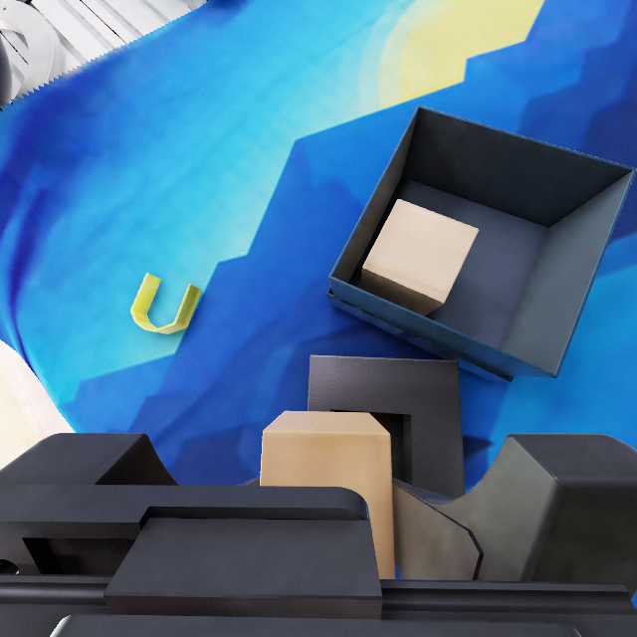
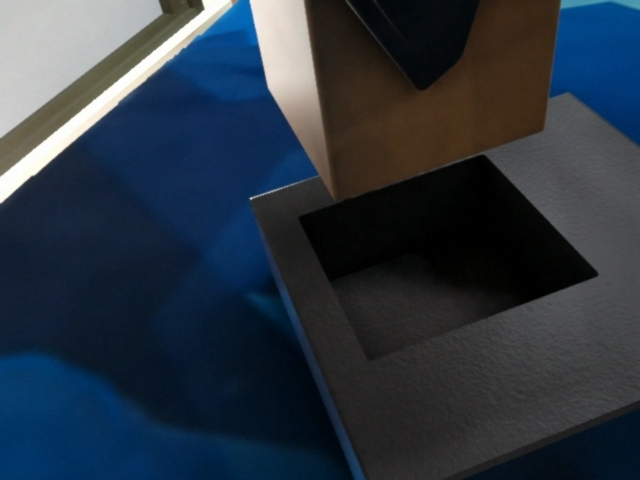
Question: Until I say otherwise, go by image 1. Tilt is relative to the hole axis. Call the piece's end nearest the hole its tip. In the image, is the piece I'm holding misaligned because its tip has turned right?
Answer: No
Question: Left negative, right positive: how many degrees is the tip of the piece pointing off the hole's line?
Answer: -5°
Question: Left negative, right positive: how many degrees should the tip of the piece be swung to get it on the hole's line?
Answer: 5°
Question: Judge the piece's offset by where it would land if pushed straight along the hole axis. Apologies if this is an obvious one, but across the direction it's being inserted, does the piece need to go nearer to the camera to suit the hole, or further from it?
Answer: further
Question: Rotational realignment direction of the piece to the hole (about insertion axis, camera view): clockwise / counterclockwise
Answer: clockwise
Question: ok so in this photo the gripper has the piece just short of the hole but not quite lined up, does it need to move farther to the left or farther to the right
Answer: farther to the right
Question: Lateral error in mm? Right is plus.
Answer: -30 mm
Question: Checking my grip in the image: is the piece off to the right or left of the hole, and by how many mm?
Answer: Left, 30 mm
